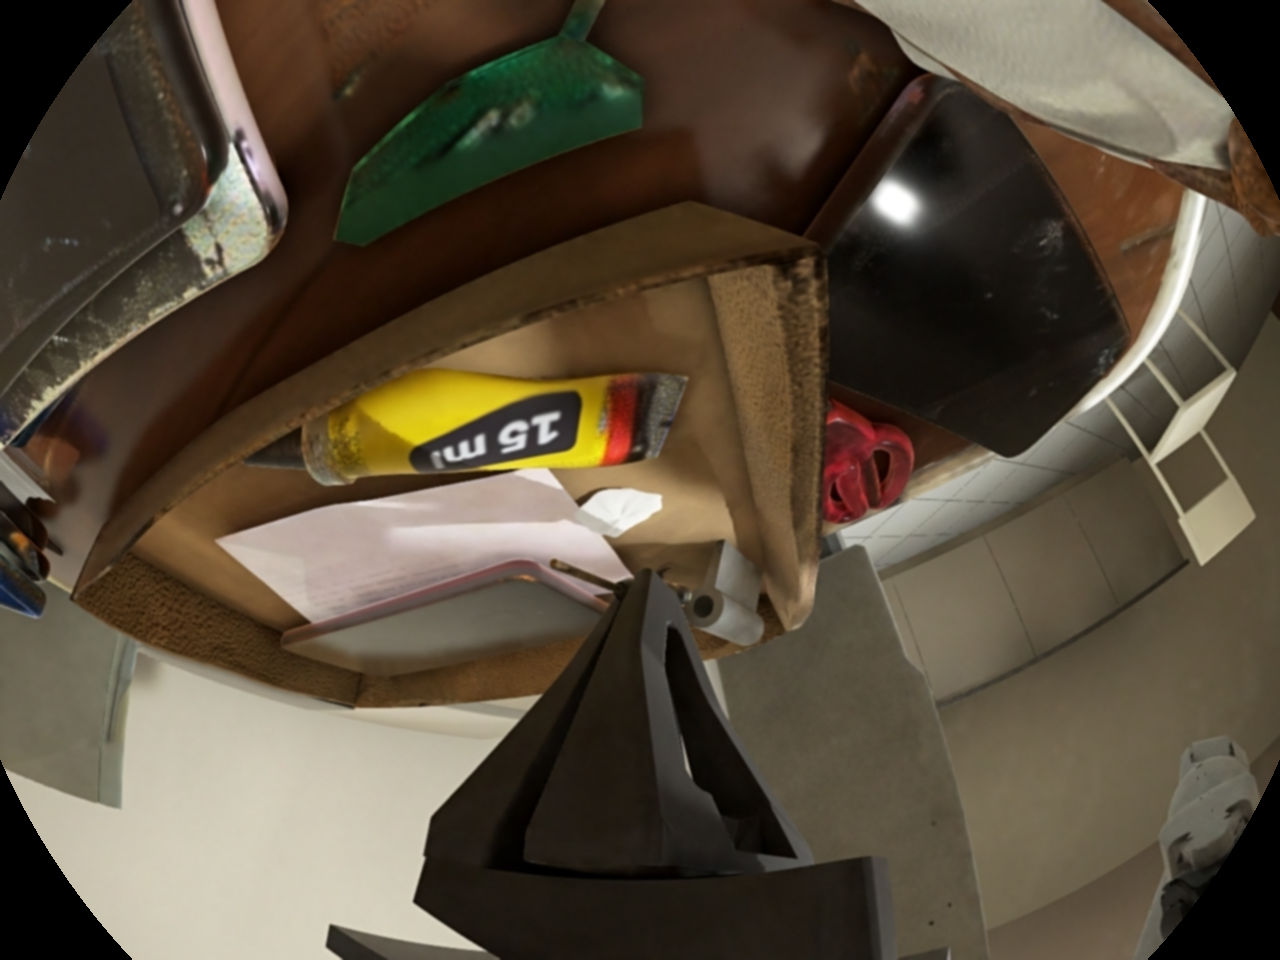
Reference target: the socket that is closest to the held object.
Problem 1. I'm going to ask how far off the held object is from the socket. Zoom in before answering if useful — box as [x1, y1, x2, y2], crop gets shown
[650, 540, 750, 640]
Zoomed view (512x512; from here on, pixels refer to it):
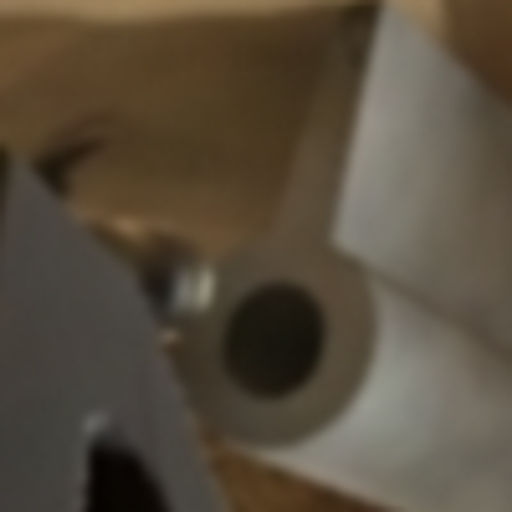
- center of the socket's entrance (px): [273, 340]
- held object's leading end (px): [163, 281]
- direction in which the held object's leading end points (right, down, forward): [0.49, 0.27, 0.83]
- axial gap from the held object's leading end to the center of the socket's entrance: 19 mm
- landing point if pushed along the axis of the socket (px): [300, 351]

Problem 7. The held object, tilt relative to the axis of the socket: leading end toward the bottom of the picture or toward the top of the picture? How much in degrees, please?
up, 8°

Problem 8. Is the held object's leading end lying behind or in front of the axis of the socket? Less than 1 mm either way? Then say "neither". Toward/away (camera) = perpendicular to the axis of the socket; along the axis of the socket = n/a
in front

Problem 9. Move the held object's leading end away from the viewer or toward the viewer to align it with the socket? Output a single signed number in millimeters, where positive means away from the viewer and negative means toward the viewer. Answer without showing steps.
2
